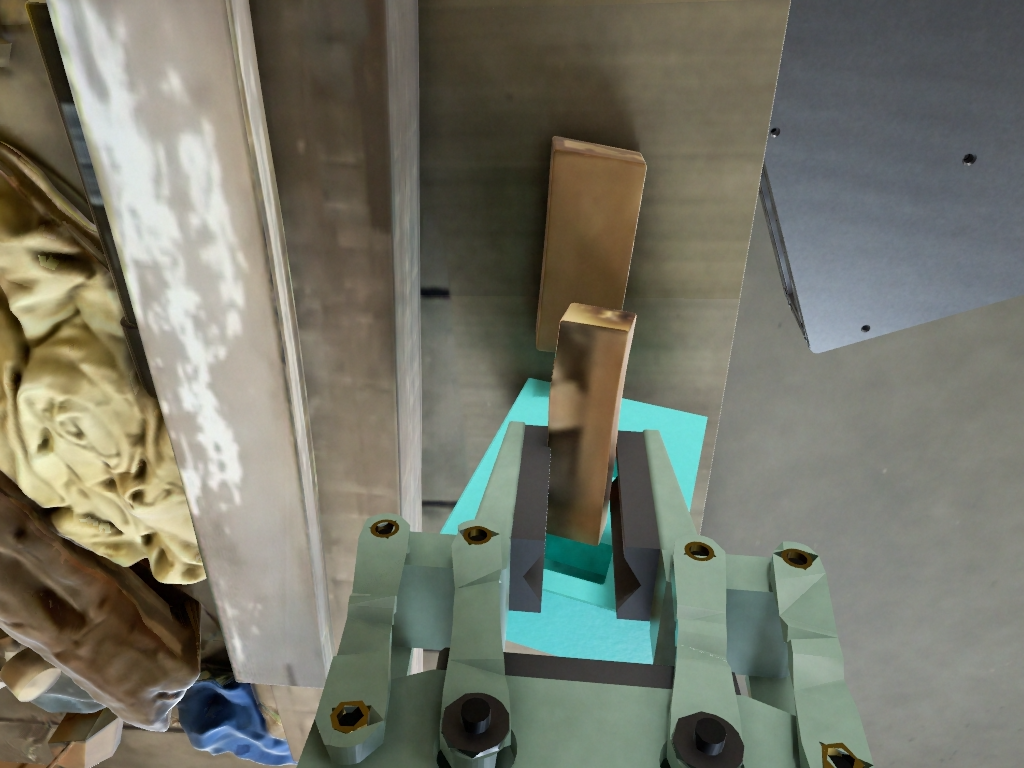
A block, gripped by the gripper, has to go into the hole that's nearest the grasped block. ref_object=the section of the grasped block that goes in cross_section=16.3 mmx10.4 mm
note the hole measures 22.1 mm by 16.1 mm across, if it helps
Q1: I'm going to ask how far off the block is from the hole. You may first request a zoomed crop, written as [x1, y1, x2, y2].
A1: [440, 360, 700, 620]
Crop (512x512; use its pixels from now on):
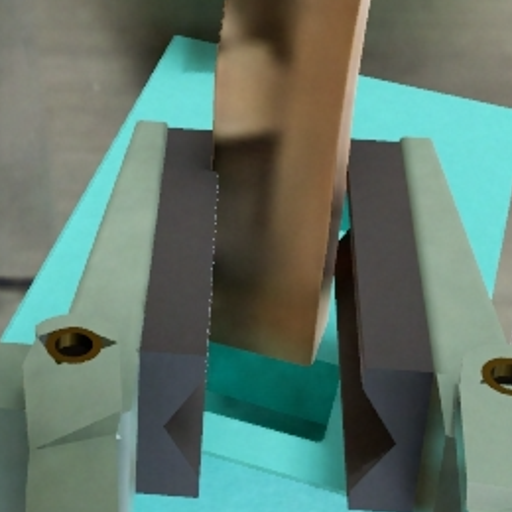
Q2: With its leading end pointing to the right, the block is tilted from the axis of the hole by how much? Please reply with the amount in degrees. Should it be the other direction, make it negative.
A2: +1
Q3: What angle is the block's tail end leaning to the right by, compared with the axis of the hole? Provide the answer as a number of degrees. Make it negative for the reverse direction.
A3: -1
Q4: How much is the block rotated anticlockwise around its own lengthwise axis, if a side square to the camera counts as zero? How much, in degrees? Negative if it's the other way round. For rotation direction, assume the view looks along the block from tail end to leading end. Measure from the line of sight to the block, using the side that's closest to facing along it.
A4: -13
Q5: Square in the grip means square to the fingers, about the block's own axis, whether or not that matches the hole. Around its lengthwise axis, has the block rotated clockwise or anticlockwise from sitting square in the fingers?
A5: clockwise
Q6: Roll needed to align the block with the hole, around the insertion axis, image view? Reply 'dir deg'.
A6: ccw 2
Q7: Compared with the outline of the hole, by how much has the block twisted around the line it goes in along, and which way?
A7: Clockwise, 2°.
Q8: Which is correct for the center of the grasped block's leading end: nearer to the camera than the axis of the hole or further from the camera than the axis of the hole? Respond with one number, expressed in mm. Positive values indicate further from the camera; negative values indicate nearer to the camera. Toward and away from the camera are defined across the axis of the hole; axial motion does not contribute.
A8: +2.7
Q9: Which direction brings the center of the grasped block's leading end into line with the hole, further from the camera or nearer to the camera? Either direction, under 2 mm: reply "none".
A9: nearer
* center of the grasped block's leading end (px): (267, 333)
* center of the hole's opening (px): (262, 383)
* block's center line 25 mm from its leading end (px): (279, 205)
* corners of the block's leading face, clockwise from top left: (227, 296), (329, 325), (310, 373), (205, 342)
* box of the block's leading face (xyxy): [205, 296, 329, 373]
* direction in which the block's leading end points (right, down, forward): [-0.01, 0.82, 0.57]
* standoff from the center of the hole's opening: 7.9 mm
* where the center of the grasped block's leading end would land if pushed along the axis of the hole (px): (263, 370)
